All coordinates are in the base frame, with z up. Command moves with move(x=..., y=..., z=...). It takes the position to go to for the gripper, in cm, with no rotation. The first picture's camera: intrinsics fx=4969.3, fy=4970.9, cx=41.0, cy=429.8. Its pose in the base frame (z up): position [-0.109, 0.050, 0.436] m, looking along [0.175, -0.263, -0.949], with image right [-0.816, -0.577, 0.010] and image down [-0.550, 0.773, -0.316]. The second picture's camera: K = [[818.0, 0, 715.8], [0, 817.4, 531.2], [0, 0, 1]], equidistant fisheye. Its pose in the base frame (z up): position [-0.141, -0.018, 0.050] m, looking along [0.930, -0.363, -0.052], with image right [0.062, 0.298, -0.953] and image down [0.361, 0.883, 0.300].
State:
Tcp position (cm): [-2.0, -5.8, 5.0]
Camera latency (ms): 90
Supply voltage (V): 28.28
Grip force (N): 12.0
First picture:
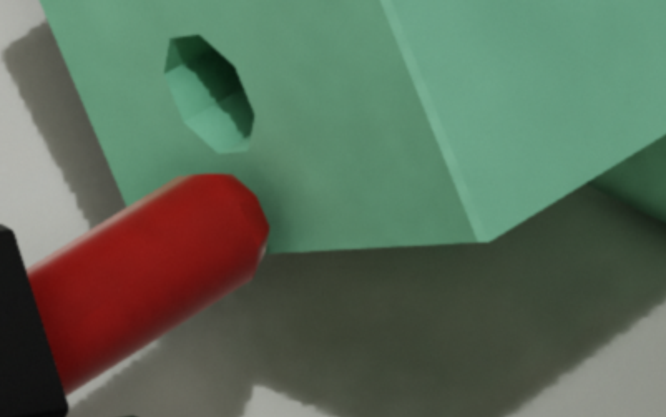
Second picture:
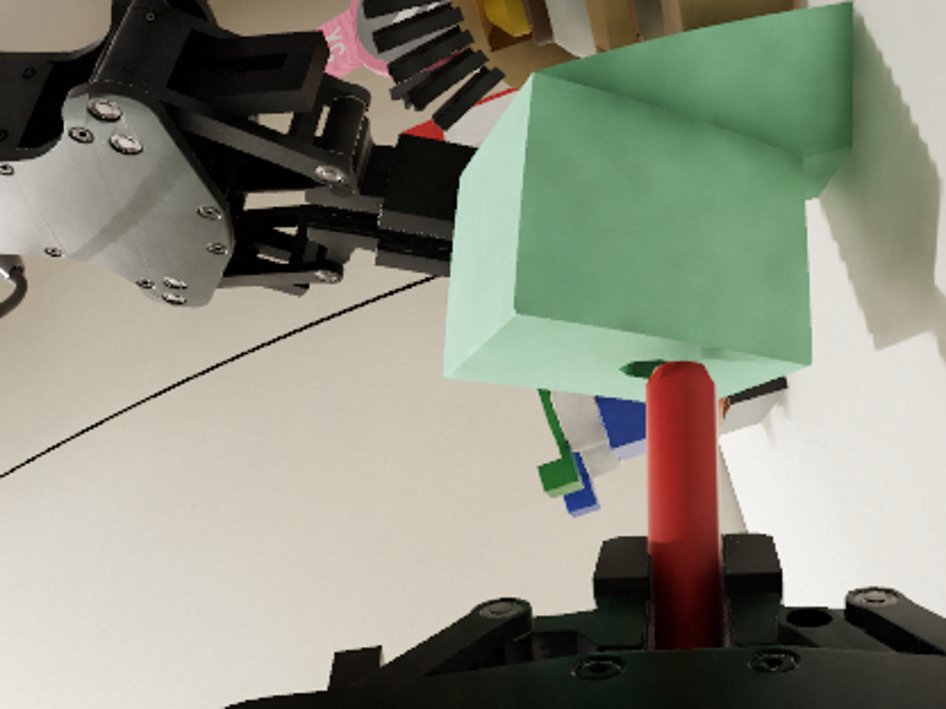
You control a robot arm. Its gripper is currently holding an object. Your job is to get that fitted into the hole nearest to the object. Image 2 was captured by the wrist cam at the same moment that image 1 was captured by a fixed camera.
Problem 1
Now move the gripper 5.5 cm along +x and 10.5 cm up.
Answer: move(x=3.5, y=-5.8, z=15.5)
